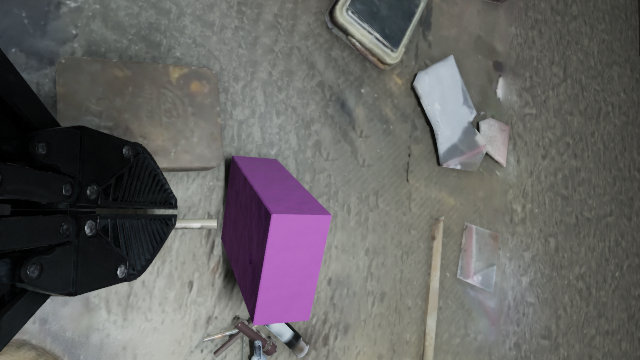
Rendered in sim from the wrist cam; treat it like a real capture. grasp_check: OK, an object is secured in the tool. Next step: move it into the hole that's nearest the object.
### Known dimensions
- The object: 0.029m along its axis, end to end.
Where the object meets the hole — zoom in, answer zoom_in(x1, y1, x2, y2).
zoom_in(130, 140, 280, 290)
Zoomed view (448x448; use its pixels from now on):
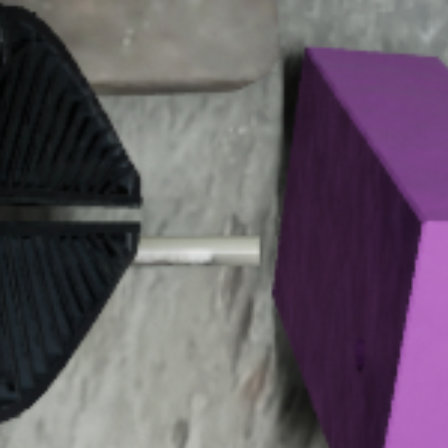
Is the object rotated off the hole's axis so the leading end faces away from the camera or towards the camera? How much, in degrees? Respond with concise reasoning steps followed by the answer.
If it were straight, the object would be seen about 79° from end-on
It's seen about 90° from end-on
Its back end leans 90 - 79 = 11° away from the camera, so its leading end points towards the camera
So: towards, 11°
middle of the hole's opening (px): [360, 353]
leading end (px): [259, 250]
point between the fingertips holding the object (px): [63, 251]
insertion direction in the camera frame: [0.90, 0.06, 0.42]
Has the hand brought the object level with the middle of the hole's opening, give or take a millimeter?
no
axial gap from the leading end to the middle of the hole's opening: 16.6 mm
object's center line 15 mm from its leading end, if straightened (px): [161, 249]
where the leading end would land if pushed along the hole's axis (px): [360, 251]
